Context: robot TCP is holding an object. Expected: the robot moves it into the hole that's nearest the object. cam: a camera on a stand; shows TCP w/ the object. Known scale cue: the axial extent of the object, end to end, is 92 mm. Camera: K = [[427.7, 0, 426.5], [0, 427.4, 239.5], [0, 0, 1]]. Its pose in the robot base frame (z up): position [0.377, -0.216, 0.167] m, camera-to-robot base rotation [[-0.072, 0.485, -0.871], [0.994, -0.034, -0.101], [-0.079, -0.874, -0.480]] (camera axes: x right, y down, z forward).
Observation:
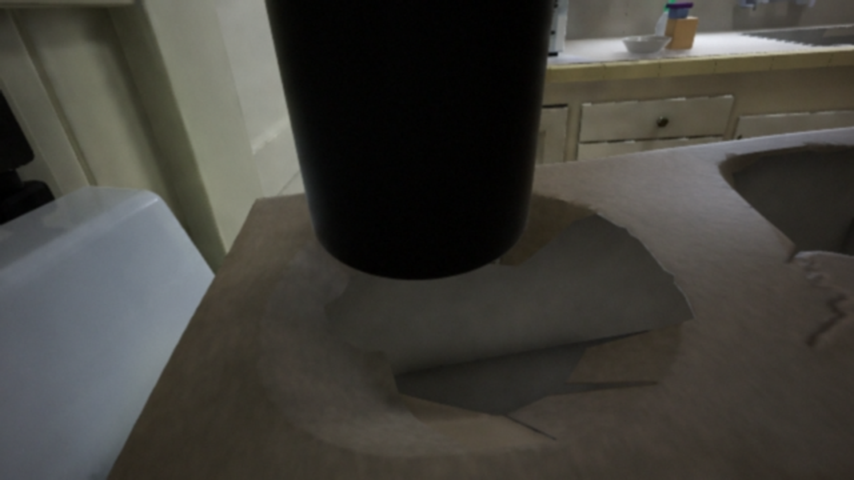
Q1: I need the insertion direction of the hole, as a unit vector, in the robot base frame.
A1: [0.00, 0.00, -1.00]

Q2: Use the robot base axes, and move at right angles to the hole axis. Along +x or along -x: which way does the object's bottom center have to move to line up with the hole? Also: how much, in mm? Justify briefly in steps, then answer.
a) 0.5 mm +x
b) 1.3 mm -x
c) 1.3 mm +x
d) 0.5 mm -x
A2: Move right ≈ 7.1 mm, along [-0.08, 1.00, 0.00]
Move farther from the camera ≈ -1.9 mm, along [-1.00, -0.08, 0.00]
x: 7.1 × -0.08 + -1.9 × -1.0 = 1.3 mm
Answer: c

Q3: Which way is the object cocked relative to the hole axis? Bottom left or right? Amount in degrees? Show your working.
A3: Bottom at (420, 211)
30 mm back along its center line: (413, 45)
If it were straight, that would be at (404, 41)
The difference has a component of 9.5 px right
At about 6.46 px/mm, that's 9.5 / 6.46 = 1.5 mm
Its rear end leans asin(1.5 / 30) = 3° that way, so its bottom points left
Answer: Left, 3°

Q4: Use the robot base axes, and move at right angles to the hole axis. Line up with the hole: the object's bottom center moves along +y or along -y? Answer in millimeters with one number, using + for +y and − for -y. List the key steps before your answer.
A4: Move right ≈ 7.1 mm, along [-0.08, 1.00, 0.00]
Move farther from the camera ≈ -1.9 mm, along [-1.00, -0.08, 0.00]
y: 7.1 × 1.0 + -1.9 × -0.08 = 7.3 mm
Answer: 7.3

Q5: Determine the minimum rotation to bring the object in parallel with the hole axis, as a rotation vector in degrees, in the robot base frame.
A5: [4, -9, 0]

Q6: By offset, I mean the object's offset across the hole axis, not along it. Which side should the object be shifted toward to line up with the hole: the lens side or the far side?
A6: the lens side

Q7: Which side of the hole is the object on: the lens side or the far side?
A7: the far side

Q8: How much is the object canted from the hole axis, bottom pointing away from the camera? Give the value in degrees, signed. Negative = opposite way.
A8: 9

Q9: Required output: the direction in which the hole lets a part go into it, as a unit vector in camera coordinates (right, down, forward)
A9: [0.08, 0.87, 0.48]

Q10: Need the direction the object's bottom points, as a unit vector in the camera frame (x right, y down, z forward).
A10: [0.03, 0.79, 0.61]

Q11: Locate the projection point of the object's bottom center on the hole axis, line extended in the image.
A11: (458, 212)

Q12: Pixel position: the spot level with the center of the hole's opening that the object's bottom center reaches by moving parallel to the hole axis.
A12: (426, 268)
